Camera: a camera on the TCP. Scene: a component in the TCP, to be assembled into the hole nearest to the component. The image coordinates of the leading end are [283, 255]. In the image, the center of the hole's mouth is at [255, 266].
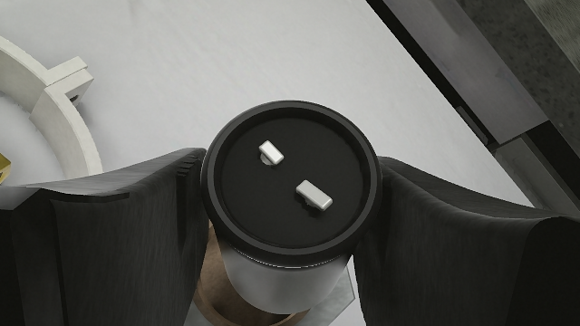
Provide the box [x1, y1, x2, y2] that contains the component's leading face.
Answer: [225, 201, 341, 315]
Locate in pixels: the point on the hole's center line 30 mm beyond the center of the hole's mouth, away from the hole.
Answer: [251, 256]
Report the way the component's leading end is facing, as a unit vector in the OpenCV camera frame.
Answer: [-0.04, 0.46, 0.89]
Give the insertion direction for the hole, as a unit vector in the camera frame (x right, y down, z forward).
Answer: [-0.04, 0.27, 0.96]
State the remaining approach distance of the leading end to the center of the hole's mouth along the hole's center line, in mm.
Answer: Can't tell exactly when looking along the axis: probably 2 to 16 mm. A side view would settle it.
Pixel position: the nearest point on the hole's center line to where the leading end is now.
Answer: [254, 263]
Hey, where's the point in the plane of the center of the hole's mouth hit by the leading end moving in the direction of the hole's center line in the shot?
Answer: [282, 258]
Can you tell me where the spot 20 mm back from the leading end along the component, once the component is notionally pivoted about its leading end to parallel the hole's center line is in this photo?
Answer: [286, 246]
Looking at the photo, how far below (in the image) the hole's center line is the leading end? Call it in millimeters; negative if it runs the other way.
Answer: -2.0
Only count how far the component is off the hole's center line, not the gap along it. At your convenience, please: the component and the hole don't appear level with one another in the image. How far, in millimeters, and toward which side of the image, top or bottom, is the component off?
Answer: Toward the top, 2.0 mm
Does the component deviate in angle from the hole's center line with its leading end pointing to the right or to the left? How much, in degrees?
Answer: 0°
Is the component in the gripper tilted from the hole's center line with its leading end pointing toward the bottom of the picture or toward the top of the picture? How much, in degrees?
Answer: 12° down
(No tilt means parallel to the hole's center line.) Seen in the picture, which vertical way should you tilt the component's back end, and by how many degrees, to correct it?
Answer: Down, 12°
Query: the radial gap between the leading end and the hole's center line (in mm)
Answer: 7.2
